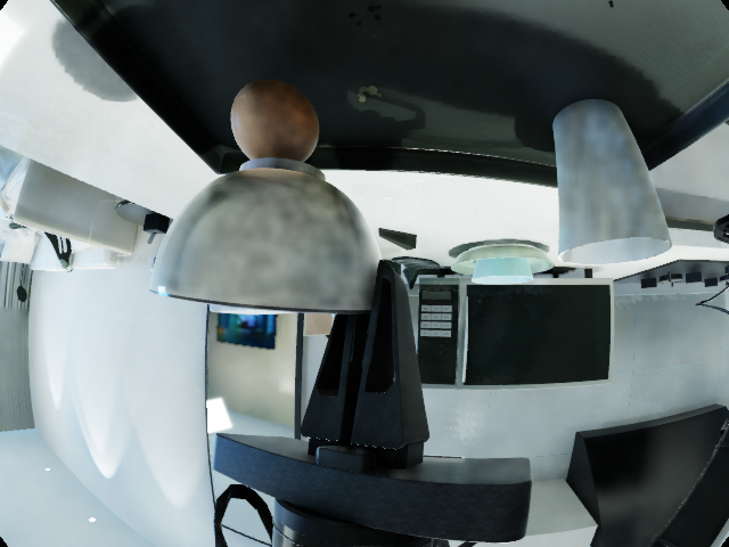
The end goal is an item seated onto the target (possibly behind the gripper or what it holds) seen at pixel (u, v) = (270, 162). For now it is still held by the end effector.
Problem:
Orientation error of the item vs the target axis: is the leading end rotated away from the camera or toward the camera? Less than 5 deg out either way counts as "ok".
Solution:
Toward

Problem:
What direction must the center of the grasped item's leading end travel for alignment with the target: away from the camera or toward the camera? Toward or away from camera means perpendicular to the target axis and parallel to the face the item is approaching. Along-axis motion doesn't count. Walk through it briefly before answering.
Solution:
Leading end at (282, 175), target at (270, 162)
Gap along the axis ≈ 2.9 mm
Pushed straight on, it lands at (283, 170)
Its miss has a component of 5.8 px away from the camera
Scale that way ≈ 0.89 px/mm
Offset = 5.8 / 0.89 = 6.5 mm
So: Toward

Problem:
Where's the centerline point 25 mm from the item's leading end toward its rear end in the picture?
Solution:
(276, 221)

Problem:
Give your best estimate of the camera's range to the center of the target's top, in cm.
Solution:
15.9 cm

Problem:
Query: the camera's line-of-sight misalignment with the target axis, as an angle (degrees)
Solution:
62

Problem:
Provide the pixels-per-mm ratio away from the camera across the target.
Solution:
0.9

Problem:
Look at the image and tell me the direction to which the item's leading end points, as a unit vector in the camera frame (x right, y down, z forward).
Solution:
[0.08, -1.00, 0.05]

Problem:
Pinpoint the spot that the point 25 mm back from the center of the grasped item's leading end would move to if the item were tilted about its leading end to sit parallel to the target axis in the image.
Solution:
(276, 220)
